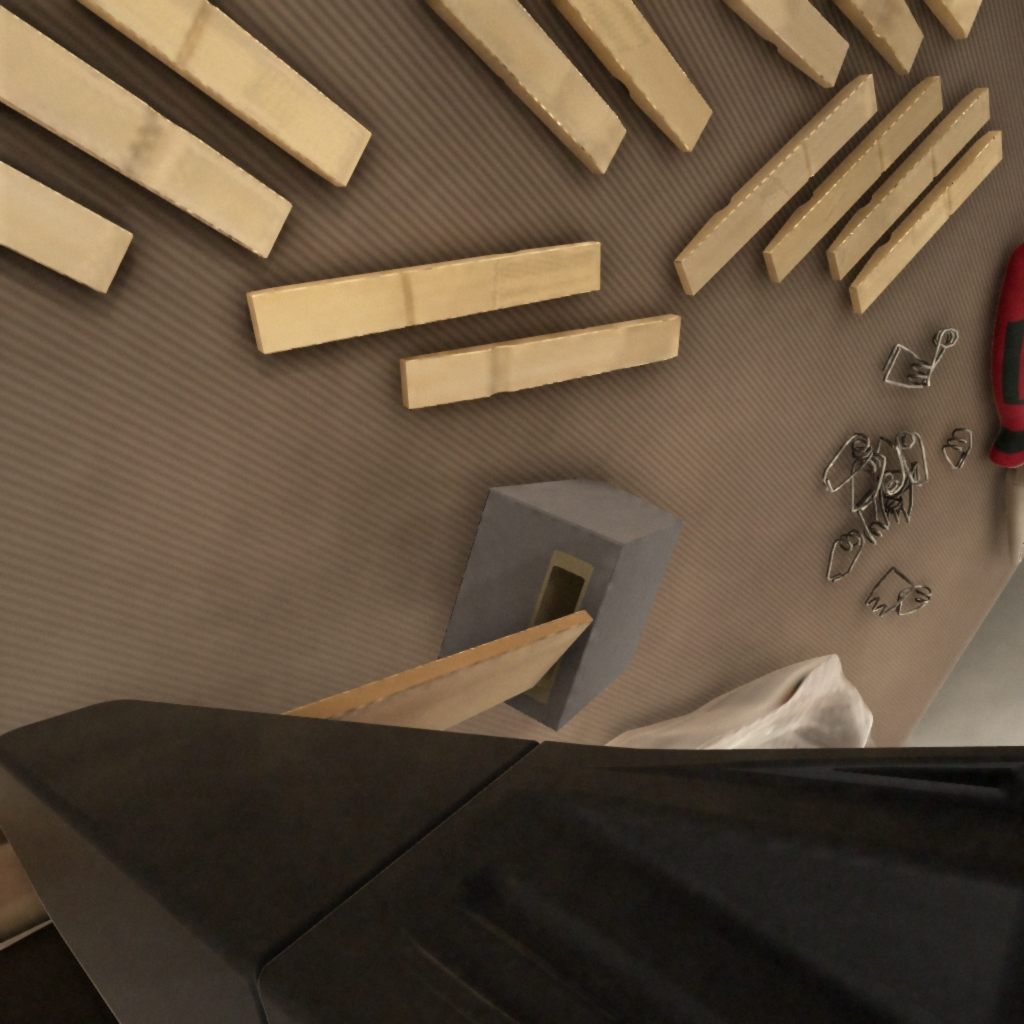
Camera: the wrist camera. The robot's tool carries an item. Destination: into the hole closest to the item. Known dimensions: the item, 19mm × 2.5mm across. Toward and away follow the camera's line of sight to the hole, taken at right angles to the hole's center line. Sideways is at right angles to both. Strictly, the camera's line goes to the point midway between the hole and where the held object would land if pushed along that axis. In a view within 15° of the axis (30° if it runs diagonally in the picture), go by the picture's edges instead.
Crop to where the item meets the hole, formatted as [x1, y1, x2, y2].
[330, 480, 660, 810]
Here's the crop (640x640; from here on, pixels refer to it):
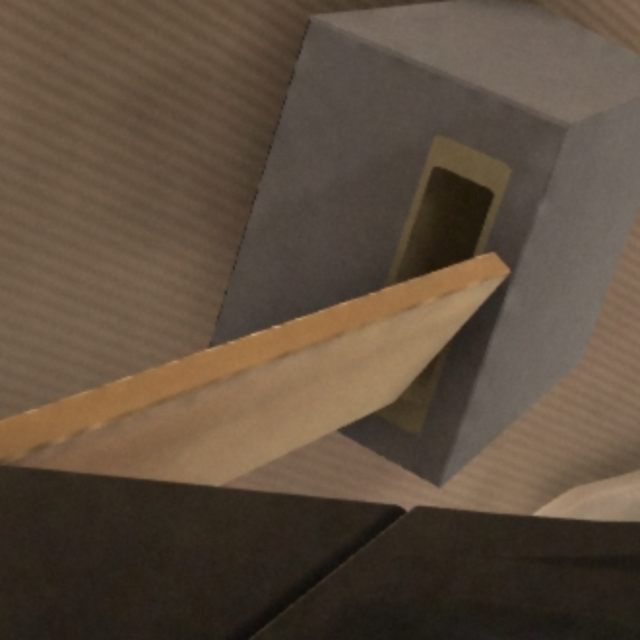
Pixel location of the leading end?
(441, 328)
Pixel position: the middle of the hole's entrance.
(427, 286)
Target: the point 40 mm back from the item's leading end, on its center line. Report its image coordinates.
(163, 445)
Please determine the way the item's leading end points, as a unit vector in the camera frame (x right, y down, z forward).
[0.53, -0.04, 0.84]
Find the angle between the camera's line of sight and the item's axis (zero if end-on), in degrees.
31°
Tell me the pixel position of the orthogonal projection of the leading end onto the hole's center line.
(412, 294)
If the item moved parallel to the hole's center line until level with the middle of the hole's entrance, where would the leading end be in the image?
(455, 319)
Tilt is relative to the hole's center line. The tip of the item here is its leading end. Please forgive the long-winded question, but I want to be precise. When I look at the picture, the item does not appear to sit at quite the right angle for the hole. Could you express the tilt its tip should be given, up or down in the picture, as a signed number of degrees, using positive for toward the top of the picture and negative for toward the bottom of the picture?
+5°
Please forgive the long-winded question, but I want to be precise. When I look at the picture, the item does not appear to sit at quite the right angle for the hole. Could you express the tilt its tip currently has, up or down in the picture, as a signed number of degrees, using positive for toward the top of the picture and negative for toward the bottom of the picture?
-5°
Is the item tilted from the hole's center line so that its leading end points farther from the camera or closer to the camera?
closer
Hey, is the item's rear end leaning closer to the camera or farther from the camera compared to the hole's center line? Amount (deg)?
farther, 4°
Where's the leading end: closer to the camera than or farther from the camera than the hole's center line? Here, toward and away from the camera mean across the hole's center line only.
closer
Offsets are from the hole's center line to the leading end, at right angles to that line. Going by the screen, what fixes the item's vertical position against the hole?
Bring it higher
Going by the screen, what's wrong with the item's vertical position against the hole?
It's low
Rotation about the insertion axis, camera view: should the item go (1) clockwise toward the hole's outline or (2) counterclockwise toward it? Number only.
2
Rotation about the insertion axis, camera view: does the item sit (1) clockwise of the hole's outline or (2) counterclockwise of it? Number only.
1
